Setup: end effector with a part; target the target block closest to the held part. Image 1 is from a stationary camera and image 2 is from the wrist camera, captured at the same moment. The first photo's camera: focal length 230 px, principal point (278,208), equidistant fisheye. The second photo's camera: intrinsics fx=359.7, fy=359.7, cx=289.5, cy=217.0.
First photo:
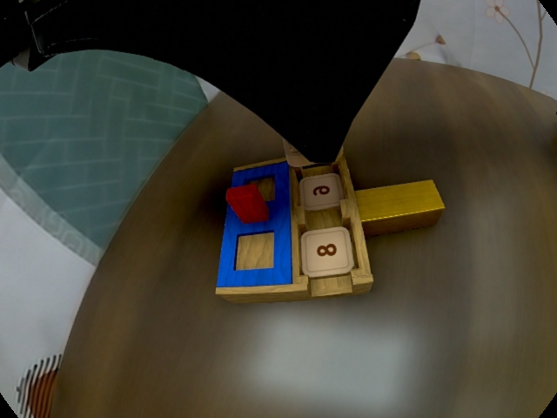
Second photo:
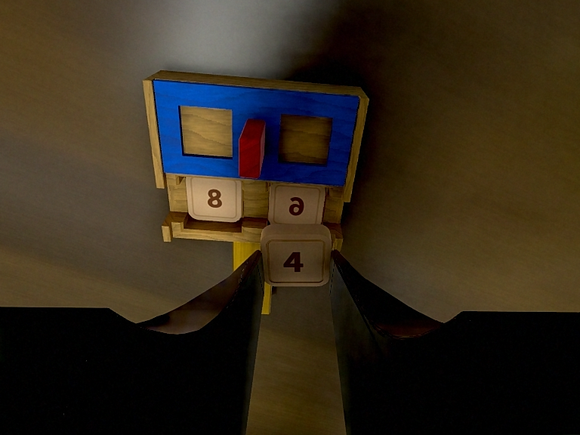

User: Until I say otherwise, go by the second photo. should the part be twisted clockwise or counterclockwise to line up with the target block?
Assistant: clockwise
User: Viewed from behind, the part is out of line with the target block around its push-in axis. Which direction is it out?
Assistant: Counterclockwise
